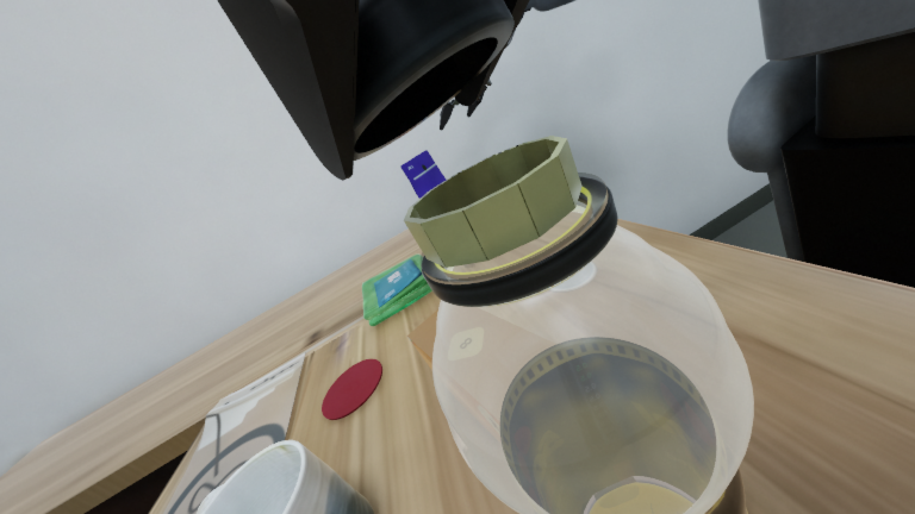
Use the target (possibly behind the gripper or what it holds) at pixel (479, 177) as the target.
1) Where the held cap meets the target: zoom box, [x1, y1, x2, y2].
[220, 0, 640, 420]
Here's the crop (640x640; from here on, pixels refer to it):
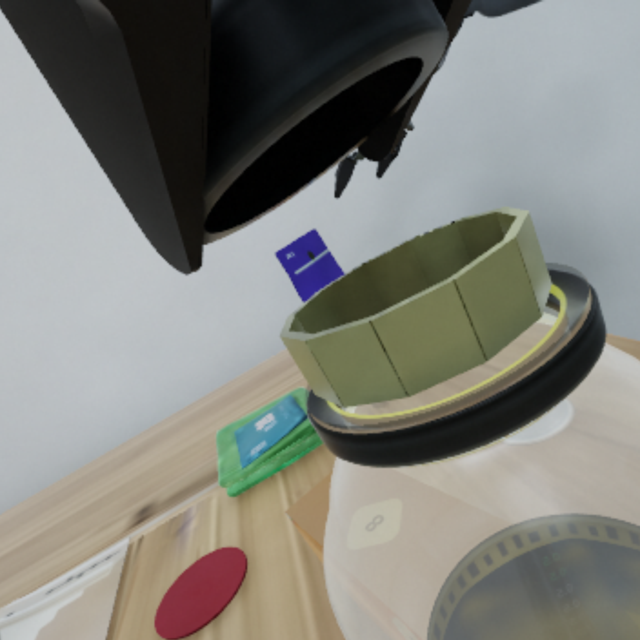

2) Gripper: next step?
Tilt the held cap's upper end 8° right and 6° closer to the camera, pivoting on its lower end. Move the held cap 3.5 mm right and 4.6 mm closer to the camera. Then slide it straight on.

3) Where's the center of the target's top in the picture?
(395, 269)

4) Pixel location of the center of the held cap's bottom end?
(311, 155)

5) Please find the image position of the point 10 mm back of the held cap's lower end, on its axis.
(263, 81)

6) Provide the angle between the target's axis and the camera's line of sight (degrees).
78

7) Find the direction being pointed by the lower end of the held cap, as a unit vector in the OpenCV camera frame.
[0.57, 0.78, 0.27]

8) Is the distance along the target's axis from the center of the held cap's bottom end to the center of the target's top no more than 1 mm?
no

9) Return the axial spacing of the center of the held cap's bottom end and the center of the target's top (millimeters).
17.2

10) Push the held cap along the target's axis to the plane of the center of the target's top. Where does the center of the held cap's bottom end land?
(369, 275)

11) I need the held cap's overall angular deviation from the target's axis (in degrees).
10
